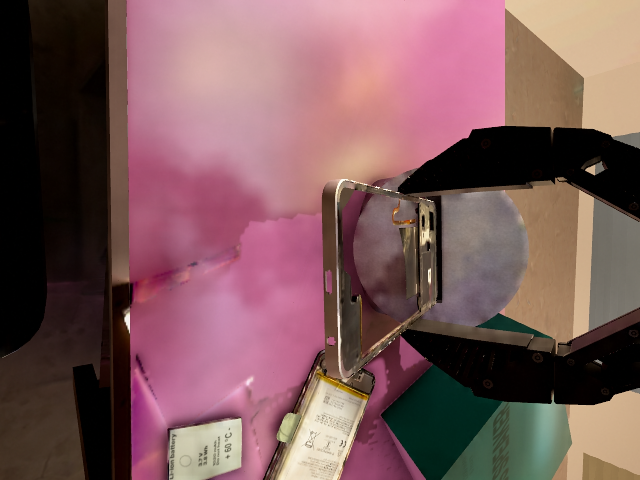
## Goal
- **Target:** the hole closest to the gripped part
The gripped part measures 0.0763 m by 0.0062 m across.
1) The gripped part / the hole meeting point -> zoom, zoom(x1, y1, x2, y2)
zoom(280, 160, 470, 350)
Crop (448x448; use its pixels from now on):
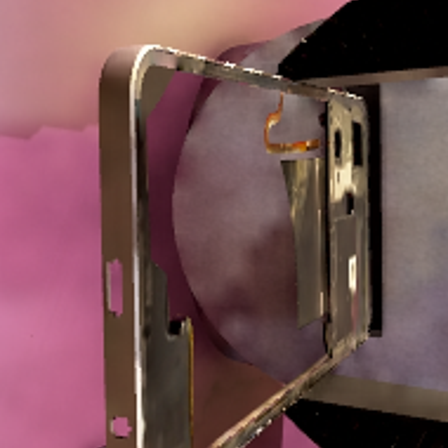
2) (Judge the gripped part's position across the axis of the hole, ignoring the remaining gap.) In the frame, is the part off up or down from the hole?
down
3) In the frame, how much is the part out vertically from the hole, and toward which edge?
2.5 mm, toward the bottom edge
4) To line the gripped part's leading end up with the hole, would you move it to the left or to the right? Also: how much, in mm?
0.3 mm right
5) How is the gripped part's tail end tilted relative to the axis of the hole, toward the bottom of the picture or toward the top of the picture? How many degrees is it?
1° down
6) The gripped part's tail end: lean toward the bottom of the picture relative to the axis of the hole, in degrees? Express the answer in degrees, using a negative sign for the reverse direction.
1
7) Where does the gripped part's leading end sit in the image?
(360, 218)
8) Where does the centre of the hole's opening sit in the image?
(362, 210)
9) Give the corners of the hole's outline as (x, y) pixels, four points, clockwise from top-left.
(341, 84), (380, 82), (382, 337), (344, 335)
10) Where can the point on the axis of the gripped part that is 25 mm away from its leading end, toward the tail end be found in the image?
(341, 223)
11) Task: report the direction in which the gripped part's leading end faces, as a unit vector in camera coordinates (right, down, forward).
[0.49, -0.03, 0.87]
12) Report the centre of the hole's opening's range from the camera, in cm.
29.5 cm
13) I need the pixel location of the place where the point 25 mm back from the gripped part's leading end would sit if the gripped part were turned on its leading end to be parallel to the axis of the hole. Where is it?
(352, 222)
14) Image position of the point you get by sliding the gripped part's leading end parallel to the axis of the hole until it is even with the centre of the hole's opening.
(361, 217)
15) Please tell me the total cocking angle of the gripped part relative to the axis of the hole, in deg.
7
